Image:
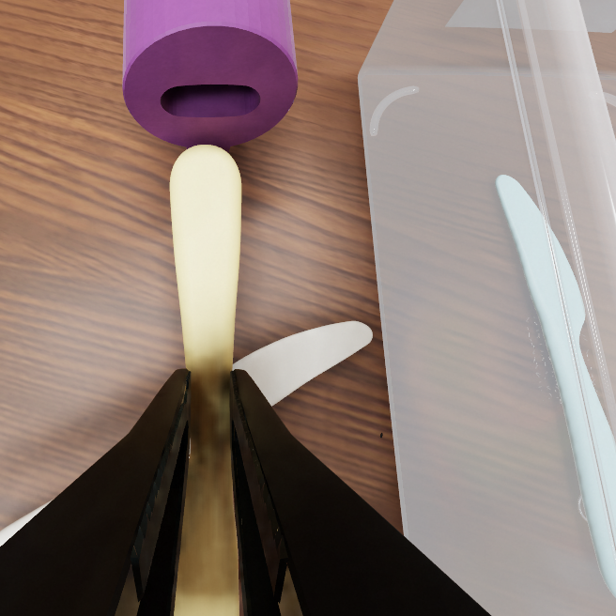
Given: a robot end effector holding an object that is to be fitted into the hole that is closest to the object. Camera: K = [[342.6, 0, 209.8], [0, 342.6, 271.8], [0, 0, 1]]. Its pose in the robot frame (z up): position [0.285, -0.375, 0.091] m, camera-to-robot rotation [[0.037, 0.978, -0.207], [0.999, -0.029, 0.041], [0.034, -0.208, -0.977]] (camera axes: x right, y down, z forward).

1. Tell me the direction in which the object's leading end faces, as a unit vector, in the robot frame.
[-1.00, 0.01, 0.09]
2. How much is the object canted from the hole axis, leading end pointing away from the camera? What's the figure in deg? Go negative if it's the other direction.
-5
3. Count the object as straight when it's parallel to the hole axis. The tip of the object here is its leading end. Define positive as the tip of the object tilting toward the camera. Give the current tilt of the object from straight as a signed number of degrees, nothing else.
5
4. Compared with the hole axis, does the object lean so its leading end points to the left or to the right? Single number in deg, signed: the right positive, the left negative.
1
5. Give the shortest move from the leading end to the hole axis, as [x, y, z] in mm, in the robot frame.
[0.0, 1.4, 17.3]
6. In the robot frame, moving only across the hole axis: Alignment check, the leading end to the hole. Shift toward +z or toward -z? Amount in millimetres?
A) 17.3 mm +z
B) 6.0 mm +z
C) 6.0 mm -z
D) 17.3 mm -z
A
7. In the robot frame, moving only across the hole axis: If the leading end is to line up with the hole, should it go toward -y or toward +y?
+y
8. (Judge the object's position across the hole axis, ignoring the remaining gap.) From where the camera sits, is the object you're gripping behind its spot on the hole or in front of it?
Behind
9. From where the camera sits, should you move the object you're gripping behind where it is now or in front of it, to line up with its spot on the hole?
In front
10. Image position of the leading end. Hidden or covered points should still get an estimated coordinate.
(204, 146)
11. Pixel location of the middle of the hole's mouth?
(210, 101)
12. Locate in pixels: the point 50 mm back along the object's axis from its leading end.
(208, 304)
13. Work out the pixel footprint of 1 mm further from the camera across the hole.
2.6
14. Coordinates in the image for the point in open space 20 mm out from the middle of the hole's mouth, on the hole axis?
(213, 170)
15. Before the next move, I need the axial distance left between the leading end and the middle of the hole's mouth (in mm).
2.2 mm
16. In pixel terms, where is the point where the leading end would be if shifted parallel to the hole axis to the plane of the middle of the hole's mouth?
(204, 139)
